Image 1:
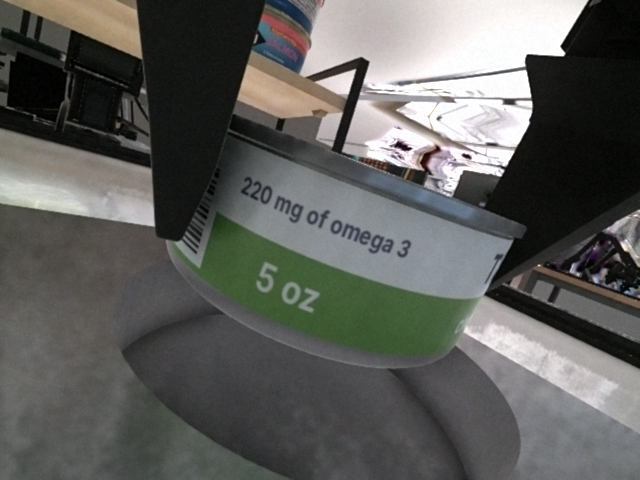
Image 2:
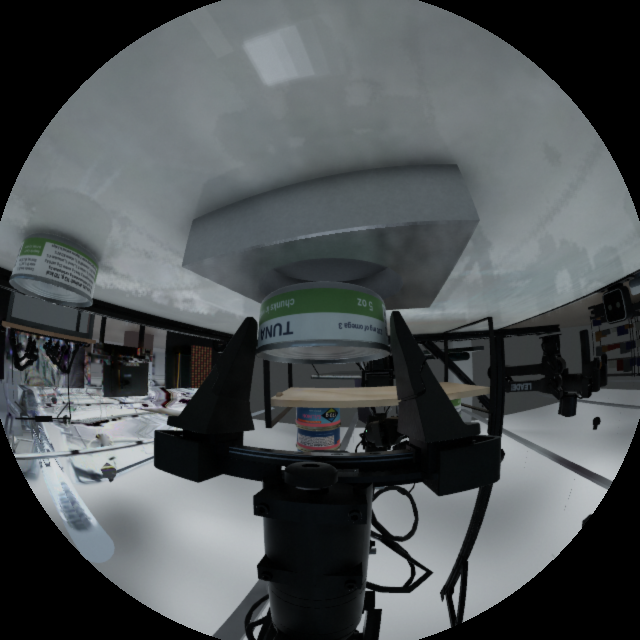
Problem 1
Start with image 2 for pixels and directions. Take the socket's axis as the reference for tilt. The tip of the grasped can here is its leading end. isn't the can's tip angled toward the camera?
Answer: no
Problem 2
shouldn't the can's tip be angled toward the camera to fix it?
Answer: yes
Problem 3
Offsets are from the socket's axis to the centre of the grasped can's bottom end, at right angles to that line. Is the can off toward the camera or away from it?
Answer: away
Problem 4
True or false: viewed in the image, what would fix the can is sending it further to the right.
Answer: True
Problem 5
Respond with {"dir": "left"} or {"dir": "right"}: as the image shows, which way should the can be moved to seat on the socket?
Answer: {"dir": "right"}
